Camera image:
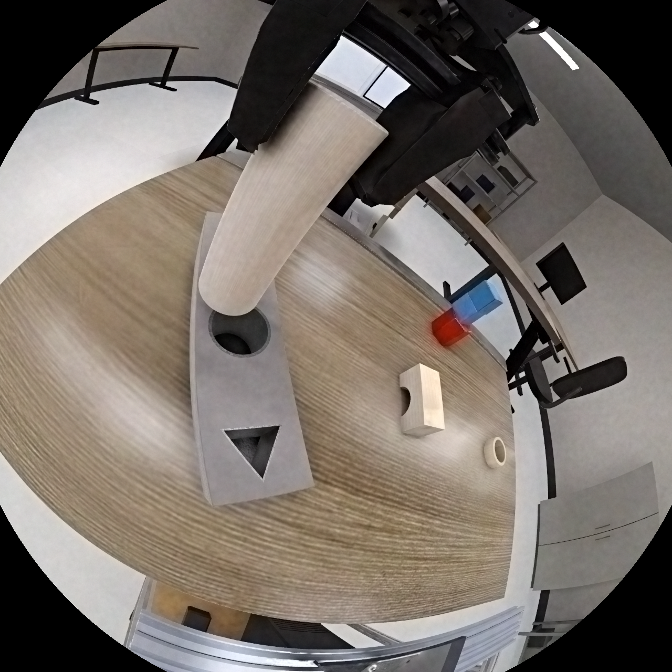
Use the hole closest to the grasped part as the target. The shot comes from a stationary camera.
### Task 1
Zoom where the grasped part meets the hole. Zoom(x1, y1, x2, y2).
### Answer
zoom(120, 40, 520, 440)
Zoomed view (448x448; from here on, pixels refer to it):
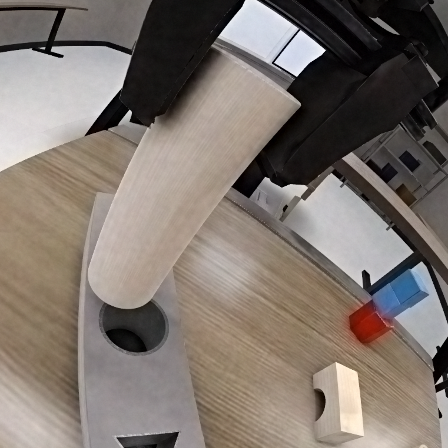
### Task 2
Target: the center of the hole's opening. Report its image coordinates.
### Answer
[134, 321]
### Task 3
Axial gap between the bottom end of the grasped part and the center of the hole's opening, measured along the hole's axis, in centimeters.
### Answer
1.96 cm
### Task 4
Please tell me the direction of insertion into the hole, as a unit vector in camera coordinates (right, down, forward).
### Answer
[-0.52, 0.48, 0.71]
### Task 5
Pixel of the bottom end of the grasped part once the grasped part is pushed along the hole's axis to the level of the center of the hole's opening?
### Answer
[113, 305]
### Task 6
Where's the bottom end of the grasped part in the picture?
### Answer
[122, 278]
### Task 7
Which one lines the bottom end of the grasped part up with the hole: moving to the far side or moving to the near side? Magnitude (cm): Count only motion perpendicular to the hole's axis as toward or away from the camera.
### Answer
Near side, 0.44 cm
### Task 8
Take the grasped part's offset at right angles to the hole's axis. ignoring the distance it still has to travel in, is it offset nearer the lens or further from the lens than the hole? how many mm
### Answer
further from the lens, 4.4 mm
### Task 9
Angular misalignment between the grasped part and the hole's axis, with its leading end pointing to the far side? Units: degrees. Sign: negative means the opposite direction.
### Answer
-0.7
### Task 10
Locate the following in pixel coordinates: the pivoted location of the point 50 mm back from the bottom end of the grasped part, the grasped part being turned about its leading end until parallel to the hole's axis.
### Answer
[163, 176]
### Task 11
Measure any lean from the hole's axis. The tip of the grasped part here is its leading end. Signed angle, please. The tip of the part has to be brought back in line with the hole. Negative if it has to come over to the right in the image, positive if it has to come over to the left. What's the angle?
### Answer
-4.5°
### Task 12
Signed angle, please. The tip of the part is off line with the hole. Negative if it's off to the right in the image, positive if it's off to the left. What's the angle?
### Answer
4.5°
